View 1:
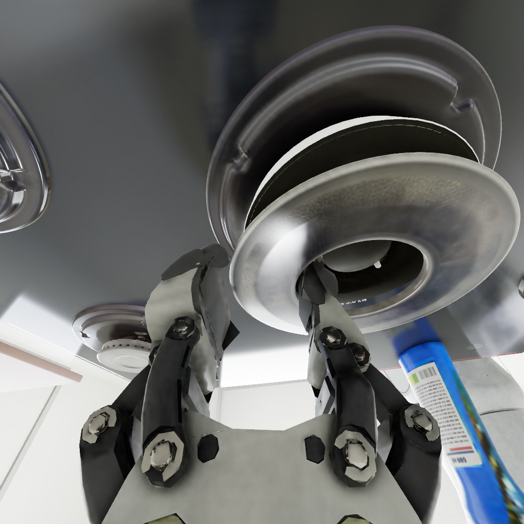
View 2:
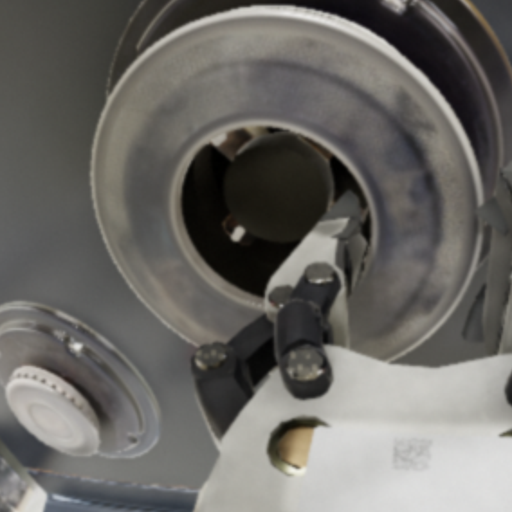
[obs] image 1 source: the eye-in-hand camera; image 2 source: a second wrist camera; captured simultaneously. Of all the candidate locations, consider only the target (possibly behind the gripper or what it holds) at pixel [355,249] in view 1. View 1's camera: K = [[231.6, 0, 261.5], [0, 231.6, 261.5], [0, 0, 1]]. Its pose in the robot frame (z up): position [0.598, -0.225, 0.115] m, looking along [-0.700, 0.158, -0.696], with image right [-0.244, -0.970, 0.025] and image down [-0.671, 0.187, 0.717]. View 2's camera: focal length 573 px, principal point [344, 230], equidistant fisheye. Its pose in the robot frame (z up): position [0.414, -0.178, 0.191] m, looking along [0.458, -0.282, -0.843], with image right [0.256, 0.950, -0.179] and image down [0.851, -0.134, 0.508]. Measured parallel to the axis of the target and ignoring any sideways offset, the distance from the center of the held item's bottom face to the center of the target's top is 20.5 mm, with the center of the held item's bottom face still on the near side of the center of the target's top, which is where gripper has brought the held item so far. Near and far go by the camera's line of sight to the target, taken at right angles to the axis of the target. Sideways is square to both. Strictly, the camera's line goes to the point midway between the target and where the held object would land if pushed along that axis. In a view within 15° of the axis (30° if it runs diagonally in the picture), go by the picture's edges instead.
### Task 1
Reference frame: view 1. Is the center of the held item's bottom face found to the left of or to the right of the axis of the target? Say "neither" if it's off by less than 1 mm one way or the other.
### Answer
left
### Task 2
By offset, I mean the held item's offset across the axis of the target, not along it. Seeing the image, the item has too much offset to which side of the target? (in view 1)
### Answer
The left
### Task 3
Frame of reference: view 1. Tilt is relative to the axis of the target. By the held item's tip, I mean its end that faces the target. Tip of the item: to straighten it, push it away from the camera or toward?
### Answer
Away
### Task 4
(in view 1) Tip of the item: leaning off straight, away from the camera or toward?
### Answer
Toward
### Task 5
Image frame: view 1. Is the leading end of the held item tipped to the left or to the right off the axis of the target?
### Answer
right
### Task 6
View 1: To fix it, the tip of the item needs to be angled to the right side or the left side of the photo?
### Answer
It needs to be angled to the left side.
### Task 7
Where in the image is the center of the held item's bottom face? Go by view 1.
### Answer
[355, 279]
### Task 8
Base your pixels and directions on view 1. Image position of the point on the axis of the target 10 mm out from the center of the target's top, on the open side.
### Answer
[361, 261]
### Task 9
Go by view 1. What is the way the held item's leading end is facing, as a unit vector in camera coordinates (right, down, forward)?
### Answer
[-0.01, -0.75, 0.66]
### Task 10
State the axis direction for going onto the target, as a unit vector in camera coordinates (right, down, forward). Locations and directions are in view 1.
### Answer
[-0.02, -0.72, 0.70]
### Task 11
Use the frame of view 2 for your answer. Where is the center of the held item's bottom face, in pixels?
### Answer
[273, 218]
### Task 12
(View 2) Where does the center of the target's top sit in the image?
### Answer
[274, 195]
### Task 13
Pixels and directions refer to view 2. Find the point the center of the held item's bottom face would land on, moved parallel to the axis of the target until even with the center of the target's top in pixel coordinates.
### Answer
[289, 190]
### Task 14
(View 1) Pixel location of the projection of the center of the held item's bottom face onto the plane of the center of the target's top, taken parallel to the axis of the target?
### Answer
[345, 253]
